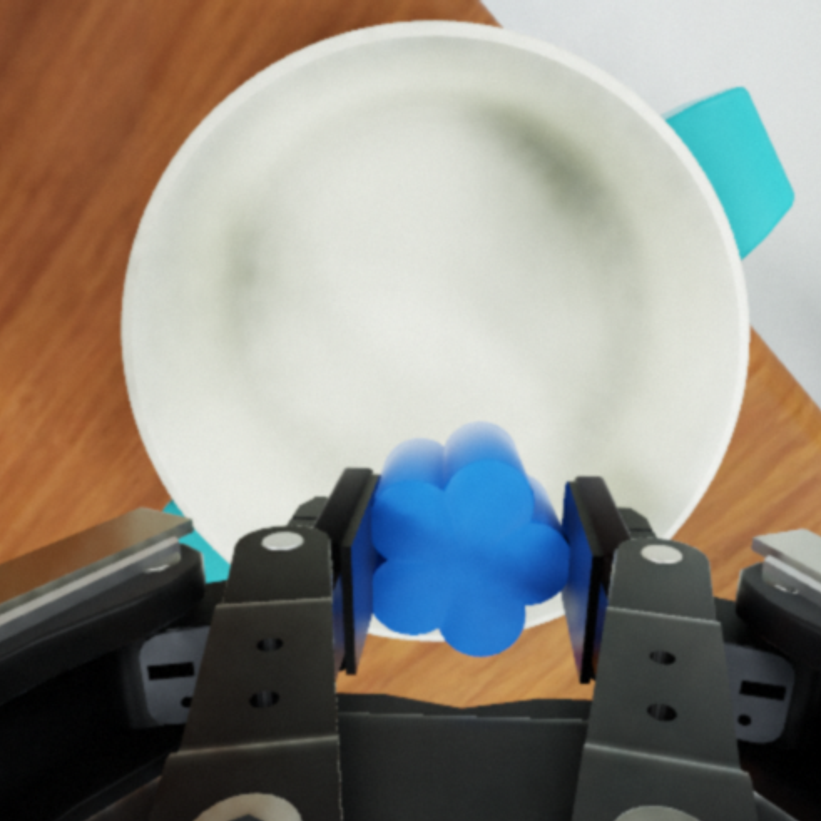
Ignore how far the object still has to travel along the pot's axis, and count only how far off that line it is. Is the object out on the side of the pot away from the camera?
Yes

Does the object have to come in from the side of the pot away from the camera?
Yes

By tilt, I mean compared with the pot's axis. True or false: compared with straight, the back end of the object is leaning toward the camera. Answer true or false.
true

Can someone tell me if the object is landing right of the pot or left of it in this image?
It's landing right of it.

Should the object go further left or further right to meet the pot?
left
